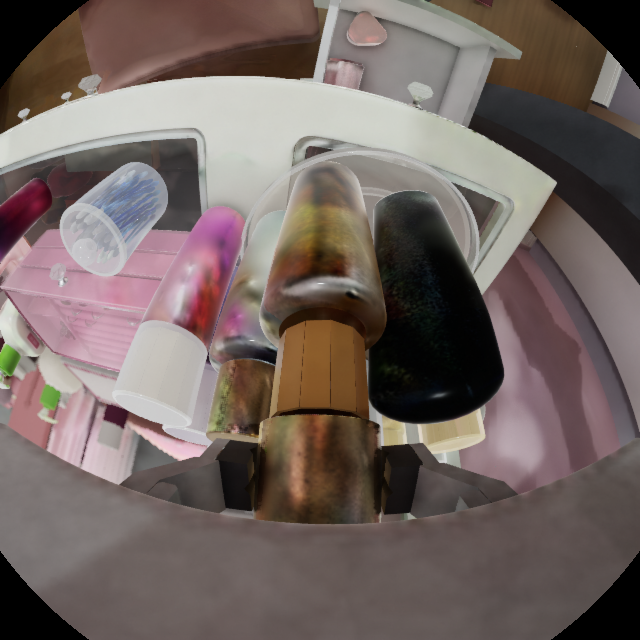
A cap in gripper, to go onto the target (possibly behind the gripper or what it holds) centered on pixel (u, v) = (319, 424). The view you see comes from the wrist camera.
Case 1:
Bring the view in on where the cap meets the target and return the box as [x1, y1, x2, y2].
[180, 350, 400, 570]
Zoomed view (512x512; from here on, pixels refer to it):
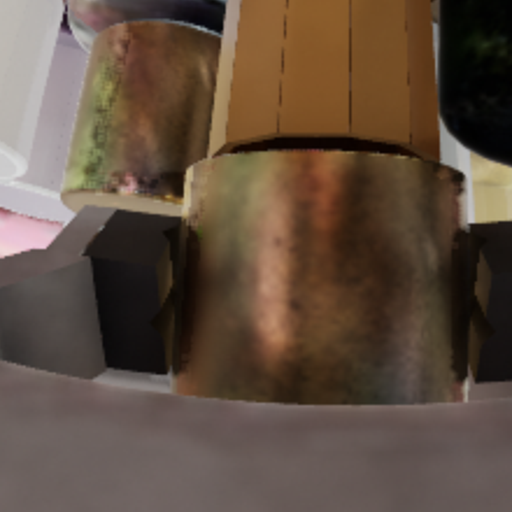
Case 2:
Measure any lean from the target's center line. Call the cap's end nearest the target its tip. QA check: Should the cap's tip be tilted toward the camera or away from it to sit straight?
The tip should be tilted 5° away from the camera.
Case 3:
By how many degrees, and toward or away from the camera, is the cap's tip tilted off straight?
5 degrees, toward the camera.
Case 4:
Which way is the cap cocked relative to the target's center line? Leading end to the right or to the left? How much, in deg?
0°
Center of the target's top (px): (325, 173)
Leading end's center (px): (326, 184)
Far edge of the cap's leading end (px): (326, 206)
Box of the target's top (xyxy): [208, 132, 440, 201]
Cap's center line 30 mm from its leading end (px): (320, 390)
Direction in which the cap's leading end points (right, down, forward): [0.03, -0.82, 0.57]
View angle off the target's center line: 73°
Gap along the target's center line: 2.1 mm
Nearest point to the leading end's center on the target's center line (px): (324, 186)
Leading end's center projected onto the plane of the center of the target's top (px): (326, 170)
